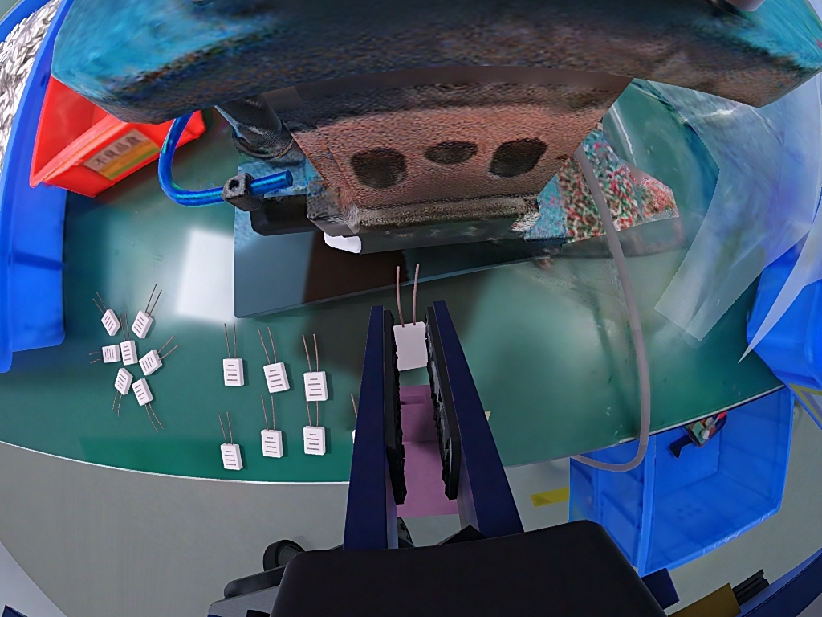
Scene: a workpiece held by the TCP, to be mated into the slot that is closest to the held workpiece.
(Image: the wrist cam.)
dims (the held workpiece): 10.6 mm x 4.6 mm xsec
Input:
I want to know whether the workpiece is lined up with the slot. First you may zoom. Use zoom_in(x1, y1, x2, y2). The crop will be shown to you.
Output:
zoom_in(290, 250, 510, 470)
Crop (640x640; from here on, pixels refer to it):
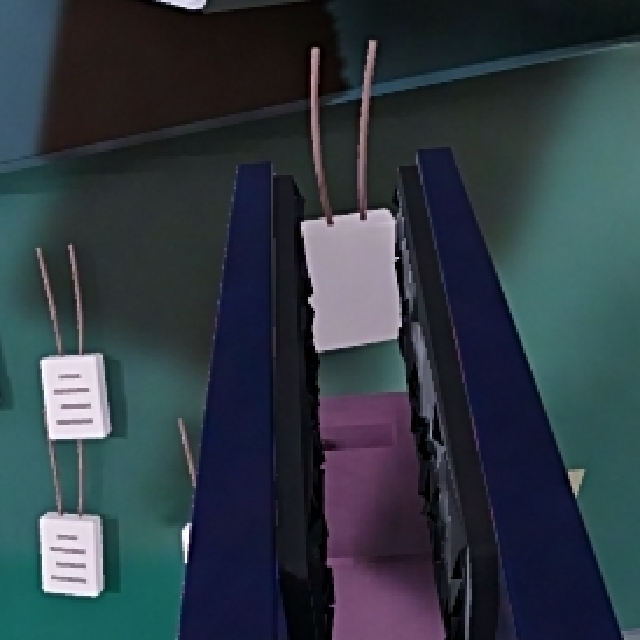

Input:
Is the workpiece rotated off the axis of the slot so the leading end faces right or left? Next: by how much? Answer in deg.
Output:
1 deg left

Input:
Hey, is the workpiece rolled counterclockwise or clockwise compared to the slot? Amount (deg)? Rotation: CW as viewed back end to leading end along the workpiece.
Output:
13 deg counterclockwise

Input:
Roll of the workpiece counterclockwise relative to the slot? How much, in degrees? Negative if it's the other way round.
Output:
13

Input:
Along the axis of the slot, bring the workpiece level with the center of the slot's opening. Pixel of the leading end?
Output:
(367, 456)

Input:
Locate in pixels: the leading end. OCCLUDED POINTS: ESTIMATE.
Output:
(355, 337)

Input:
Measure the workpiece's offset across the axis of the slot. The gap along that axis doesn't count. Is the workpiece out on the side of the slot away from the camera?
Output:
No

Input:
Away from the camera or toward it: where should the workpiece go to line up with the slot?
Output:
Away from it

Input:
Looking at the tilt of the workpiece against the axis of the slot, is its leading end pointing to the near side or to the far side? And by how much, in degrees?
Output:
1 deg to the far side

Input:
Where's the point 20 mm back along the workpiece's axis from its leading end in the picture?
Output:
(342, 174)

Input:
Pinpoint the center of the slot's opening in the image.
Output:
(351, 437)

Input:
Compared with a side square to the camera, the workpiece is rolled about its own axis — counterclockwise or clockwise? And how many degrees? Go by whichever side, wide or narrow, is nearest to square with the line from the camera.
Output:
10 deg counterclockwise

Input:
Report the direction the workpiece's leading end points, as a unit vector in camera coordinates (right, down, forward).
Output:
[0.07, 0.93, 0.35]

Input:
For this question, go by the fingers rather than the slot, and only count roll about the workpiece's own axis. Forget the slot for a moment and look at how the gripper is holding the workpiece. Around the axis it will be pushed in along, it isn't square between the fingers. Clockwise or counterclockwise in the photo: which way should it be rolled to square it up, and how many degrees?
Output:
clockwise, 10 degrees

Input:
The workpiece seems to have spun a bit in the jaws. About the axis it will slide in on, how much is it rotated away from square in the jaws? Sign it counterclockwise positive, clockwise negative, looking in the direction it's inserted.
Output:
10°
